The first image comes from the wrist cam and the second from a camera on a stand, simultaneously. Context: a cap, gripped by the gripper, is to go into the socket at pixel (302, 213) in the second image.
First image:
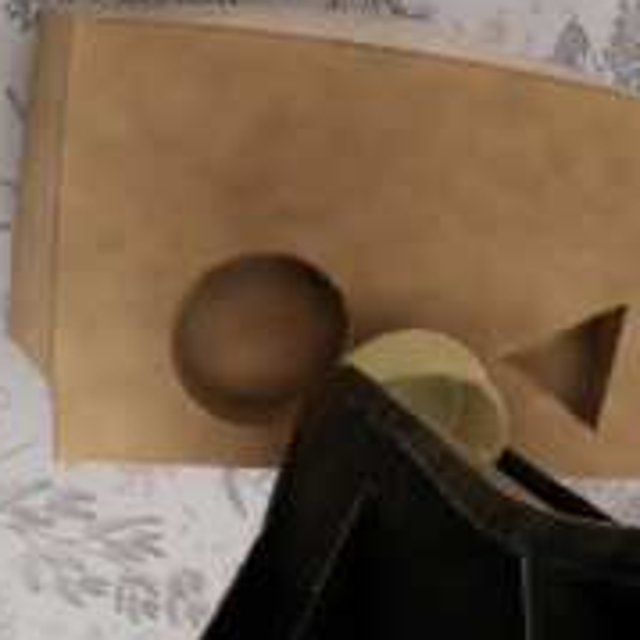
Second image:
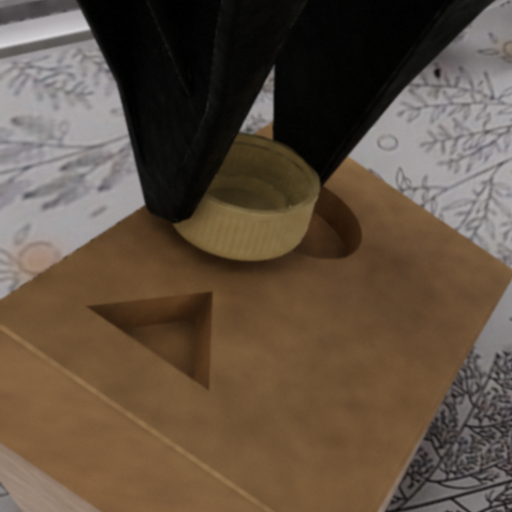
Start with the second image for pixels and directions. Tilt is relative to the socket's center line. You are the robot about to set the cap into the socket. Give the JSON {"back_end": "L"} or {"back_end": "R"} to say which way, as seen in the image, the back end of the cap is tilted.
{"back_end": "L"}

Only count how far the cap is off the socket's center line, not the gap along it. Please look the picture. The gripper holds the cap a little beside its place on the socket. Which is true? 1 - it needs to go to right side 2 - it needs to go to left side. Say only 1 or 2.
1

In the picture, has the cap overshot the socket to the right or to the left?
It has overshot to the left.

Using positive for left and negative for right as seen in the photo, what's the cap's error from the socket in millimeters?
+11.9 mm

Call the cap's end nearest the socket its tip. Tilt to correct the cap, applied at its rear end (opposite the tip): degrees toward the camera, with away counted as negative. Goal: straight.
-3°

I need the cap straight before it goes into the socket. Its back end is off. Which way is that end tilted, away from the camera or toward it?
Toward the camera.

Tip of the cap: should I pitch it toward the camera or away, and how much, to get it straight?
Toward, 3°

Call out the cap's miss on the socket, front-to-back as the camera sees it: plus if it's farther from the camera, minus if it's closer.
-22.9 mm

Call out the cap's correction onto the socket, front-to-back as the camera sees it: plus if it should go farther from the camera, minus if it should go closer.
+22.9 mm
